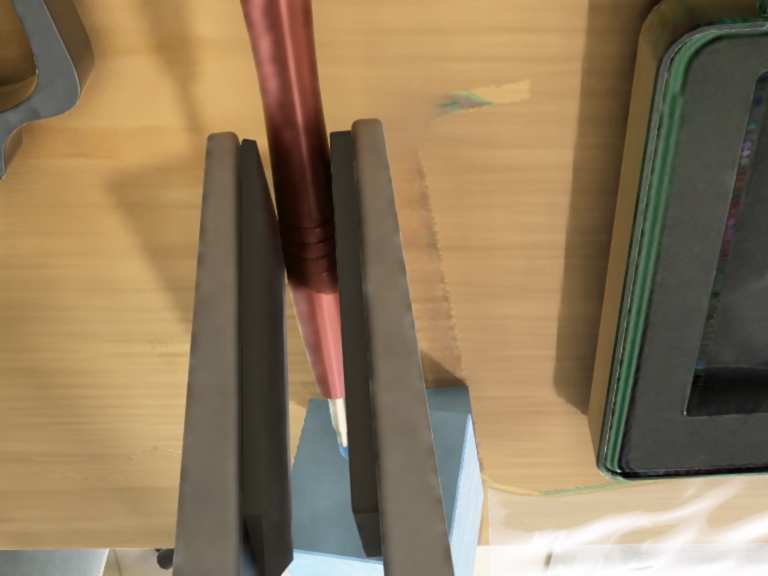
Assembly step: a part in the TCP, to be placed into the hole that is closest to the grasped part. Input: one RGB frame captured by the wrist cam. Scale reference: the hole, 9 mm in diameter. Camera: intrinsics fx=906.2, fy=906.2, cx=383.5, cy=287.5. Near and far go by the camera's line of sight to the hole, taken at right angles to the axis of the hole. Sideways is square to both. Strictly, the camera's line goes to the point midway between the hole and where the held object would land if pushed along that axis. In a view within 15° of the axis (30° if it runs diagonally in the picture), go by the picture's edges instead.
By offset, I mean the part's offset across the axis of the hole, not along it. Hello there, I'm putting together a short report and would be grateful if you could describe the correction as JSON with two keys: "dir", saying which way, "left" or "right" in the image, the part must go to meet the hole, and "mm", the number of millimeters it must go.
{"dir": "right", "mm": 3.3}
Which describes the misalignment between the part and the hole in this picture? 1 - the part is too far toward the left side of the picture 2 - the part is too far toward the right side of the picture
1
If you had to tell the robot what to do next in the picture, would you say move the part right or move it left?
I'd say move it right.
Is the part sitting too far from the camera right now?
No
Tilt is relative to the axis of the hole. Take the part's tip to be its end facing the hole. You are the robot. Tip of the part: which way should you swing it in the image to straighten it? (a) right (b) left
a
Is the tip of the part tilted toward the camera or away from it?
toward
